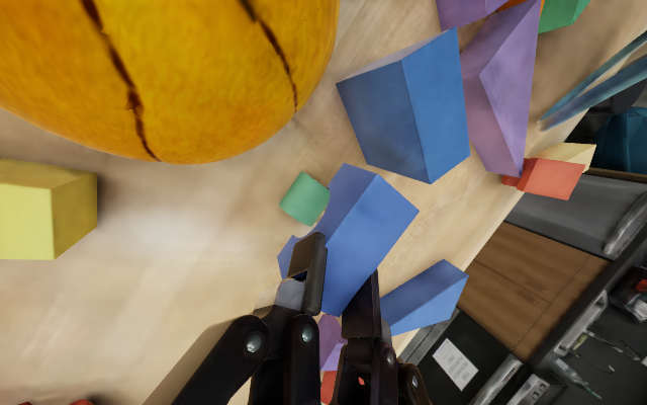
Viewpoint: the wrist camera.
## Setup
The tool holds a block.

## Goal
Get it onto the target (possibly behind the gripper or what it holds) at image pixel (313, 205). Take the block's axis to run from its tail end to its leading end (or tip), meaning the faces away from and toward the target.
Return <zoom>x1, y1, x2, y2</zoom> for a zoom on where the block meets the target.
<zoom>270, 140, 430, 300</zoom>
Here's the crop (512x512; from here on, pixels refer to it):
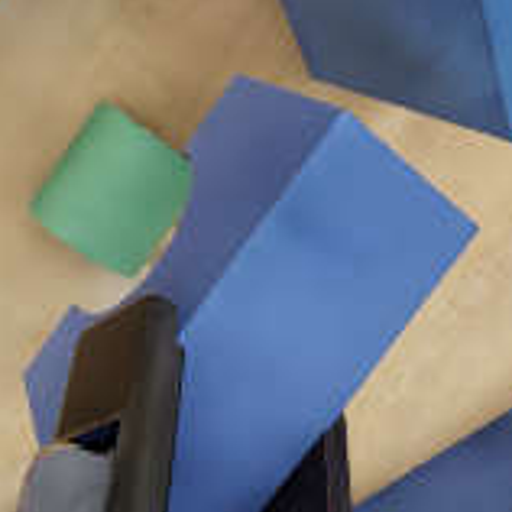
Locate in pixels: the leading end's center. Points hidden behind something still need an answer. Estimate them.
(193, 267)
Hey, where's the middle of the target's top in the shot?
(138, 209)
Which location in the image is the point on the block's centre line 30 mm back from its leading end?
(255, 337)
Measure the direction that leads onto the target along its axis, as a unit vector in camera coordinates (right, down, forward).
[-0.37, -0.34, 0.86]
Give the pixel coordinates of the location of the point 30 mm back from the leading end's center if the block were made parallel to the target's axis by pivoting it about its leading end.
(263, 340)
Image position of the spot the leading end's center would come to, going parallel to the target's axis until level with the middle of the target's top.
(139, 210)
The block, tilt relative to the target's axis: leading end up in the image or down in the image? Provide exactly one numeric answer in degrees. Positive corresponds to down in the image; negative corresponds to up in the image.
1.8
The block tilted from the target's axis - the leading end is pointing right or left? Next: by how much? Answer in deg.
Right, 2.9°
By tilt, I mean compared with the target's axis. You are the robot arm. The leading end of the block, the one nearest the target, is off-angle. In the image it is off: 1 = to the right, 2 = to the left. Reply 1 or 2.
1
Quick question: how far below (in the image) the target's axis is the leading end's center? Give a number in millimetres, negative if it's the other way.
0.1
